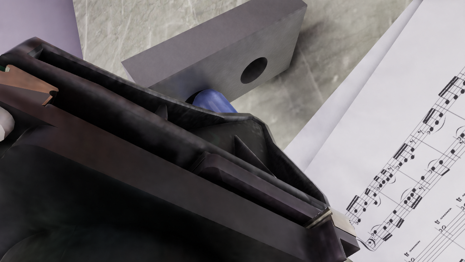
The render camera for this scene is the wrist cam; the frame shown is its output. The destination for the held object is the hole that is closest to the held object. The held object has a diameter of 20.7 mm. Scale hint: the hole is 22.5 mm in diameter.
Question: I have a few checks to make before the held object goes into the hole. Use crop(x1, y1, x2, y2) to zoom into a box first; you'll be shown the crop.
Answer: crop(150, 30, 250, 130)
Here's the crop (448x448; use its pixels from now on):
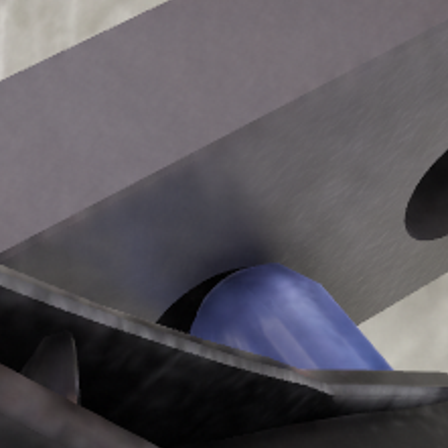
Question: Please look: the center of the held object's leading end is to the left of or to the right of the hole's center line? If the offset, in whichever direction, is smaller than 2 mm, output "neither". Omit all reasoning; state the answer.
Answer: Right
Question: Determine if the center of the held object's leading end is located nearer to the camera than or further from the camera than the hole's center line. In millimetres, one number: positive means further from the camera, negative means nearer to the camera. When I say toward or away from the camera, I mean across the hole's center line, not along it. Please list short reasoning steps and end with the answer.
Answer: Leading end at (229, 295), hole at (210, 328)
Gap along the axis ≈ 0.6 mm
Pushed straight in, it lands at (227, 292)
Its miss has a component of 17.2 px nearer to the camera
Scale that way ≈ 3.69 px/mm
Offset = 17.2 / 3.69 = 4.7 mm
Answer: -4.7
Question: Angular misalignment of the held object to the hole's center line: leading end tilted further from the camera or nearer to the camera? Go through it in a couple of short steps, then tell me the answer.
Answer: If it were straight, the held object would be seen about 60° from end-on
It's seen about 65° from end-on
Its tail end leans 65 - 60 = 5° further from the camera, so its leading end points nearer to the camera
Answer: Nearer
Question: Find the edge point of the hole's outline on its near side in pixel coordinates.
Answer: (182, 295)
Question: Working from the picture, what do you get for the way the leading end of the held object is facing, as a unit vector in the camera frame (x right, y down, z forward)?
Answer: [-0.62, -0.74, 0.28]
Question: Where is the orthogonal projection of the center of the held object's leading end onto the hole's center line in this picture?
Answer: (212, 331)
